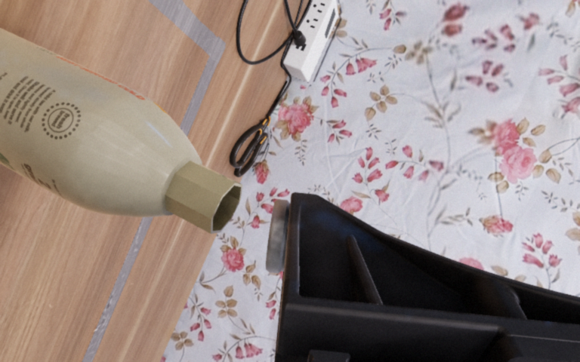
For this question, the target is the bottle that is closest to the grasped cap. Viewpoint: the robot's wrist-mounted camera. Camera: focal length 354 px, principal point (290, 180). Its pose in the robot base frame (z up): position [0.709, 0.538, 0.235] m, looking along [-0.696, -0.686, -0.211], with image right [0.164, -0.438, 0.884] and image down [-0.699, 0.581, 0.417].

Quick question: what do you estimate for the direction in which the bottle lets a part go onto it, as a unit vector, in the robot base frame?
[0.00, 0.00, -1.00]
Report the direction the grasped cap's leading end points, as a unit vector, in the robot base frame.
[-0.09, 0.35, -0.93]
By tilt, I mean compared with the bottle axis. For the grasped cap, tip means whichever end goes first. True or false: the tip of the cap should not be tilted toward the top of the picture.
False
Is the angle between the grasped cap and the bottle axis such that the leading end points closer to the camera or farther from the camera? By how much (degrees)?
closer, 8°
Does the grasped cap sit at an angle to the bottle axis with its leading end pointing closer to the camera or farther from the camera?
closer
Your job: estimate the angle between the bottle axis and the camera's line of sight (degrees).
71°
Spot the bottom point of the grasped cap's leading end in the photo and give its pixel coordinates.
(265, 271)
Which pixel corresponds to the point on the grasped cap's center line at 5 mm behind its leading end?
(281, 236)
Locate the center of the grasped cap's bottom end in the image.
(270, 234)
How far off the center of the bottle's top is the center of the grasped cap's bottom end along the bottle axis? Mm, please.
24 mm
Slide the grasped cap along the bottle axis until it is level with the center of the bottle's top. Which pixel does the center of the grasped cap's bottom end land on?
(225, 211)
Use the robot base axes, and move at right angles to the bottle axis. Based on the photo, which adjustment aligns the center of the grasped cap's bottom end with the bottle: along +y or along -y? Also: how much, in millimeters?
-y, 1 mm
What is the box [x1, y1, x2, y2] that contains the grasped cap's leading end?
[265, 199, 275, 271]
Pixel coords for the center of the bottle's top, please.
(227, 208)
